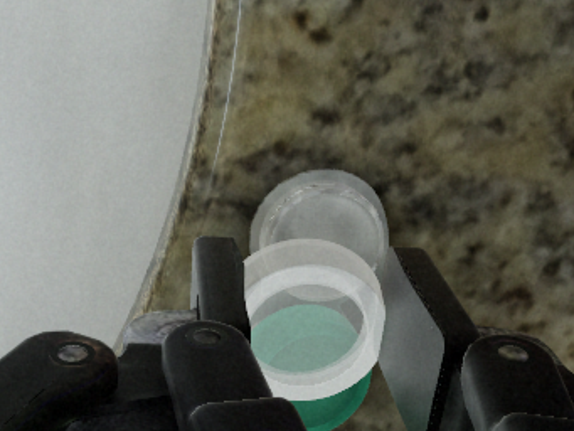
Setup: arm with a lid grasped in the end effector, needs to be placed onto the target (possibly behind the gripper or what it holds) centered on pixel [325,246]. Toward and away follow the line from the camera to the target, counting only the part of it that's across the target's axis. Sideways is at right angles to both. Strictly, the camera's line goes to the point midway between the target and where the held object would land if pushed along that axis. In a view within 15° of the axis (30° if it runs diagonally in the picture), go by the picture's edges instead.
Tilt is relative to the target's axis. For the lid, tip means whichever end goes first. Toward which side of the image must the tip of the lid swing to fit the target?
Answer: Left

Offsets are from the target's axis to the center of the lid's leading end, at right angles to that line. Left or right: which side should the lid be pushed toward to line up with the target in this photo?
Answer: right

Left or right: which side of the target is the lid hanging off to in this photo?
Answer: left
